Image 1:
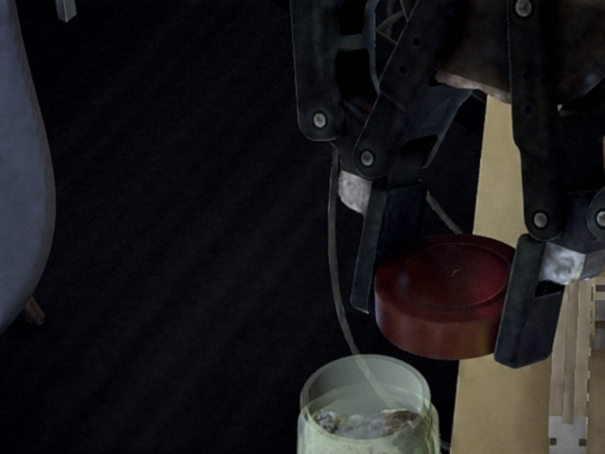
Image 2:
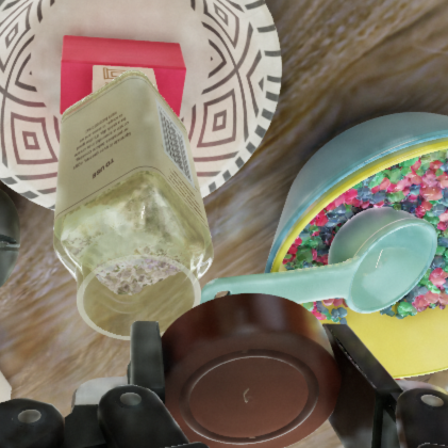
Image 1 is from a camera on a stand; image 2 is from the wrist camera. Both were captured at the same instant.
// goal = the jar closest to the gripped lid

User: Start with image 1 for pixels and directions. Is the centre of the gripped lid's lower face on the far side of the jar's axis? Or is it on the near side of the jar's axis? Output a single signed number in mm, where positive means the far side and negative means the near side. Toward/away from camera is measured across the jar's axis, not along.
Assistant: -3
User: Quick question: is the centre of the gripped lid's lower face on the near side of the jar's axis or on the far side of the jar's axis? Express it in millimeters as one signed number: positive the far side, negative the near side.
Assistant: -3
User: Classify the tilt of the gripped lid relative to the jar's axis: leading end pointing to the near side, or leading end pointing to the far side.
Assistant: Near side
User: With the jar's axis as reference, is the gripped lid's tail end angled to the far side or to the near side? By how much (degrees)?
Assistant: Far side, 6°
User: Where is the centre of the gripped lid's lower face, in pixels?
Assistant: (455, 312)
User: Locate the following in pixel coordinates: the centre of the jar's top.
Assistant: (365, 398)
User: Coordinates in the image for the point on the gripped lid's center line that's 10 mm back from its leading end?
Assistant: (454, 284)
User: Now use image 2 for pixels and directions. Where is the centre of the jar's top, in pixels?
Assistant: (139, 300)
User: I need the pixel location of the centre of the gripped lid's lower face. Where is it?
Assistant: (240, 359)
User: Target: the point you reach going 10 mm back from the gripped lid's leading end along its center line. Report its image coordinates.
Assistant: (246, 391)
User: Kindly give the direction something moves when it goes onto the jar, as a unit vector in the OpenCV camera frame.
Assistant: [-0.07, -0.61, 0.79]
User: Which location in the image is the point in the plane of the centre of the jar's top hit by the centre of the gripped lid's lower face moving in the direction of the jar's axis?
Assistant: (218, 265)
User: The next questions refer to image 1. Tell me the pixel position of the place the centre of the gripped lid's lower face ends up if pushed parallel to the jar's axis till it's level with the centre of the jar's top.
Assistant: (457, 400)
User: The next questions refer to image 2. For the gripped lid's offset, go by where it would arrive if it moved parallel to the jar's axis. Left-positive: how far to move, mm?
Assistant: 25 mm
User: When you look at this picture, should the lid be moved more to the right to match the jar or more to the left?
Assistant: left
